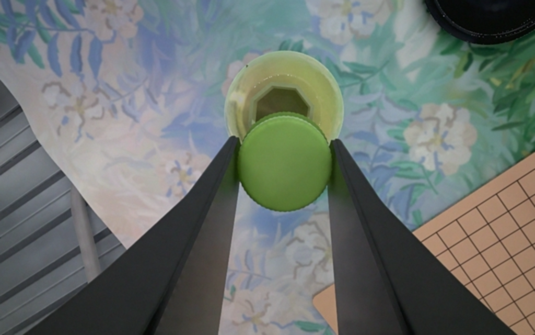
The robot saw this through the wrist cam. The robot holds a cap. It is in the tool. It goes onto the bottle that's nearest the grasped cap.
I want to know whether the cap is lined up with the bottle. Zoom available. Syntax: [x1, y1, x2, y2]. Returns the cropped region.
[150, 20, 360, 230]
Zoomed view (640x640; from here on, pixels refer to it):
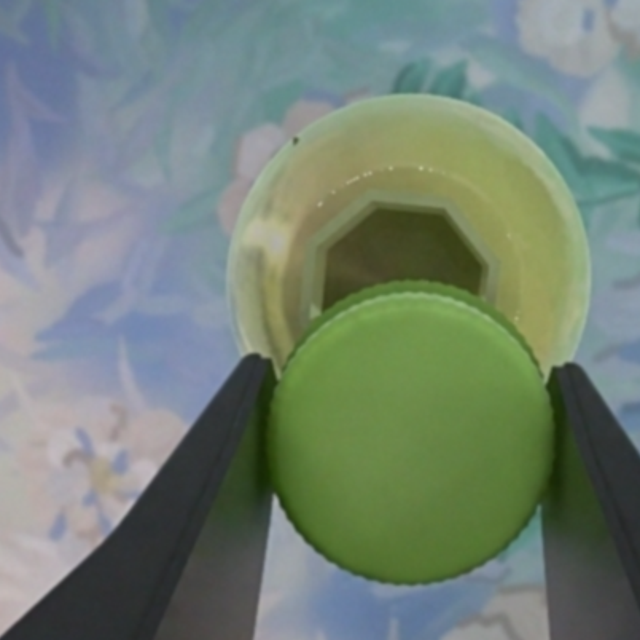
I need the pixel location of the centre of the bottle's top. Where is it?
(399, 292)
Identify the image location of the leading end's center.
(410, 420)
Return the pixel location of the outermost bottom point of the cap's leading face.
(408, 555)
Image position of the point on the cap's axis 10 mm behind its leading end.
(410, 434)
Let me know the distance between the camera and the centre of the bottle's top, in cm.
13.2 cm
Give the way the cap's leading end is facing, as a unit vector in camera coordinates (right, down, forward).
[0.05, -0.18, 0.98]
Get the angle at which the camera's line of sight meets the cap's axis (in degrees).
9
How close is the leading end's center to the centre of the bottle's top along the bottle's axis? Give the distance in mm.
Unclear from nearly end-on: about 5 to 19 mm. A side view would help.
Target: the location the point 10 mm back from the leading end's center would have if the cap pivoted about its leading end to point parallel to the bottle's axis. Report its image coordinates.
(409, 434)
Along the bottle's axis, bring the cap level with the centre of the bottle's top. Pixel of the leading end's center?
(411, 408)
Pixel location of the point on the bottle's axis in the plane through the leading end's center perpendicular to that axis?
(396, 294)
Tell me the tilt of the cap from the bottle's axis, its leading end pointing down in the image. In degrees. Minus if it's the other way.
-1
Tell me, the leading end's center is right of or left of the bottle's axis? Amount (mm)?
1.7 mm right
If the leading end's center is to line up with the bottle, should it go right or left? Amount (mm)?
1.7 mm left
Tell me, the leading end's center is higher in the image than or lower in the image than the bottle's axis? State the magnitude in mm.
14.9 mm lower
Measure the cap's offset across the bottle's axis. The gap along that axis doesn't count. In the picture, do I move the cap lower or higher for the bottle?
Move it higher in the picture.
